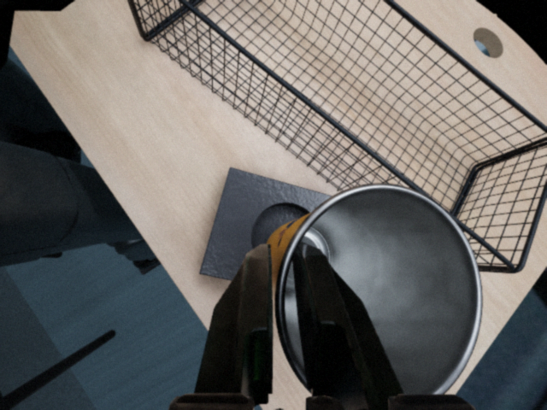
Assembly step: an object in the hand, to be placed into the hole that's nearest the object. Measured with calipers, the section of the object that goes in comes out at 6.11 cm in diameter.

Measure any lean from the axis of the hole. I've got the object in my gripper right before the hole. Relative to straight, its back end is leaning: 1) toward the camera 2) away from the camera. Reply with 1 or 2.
1
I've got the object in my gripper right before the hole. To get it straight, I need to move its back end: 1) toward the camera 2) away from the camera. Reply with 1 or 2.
2
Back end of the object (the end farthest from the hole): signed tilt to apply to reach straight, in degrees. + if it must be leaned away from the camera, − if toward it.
2°
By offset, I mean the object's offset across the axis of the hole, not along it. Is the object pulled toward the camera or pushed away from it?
pushed
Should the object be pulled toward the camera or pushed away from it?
pulled
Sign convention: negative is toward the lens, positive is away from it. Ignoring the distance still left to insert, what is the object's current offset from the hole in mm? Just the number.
4.4
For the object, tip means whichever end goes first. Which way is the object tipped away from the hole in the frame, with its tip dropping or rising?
rising
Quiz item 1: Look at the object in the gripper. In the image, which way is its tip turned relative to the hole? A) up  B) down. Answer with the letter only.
A
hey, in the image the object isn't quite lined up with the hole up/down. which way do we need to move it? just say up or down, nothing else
up
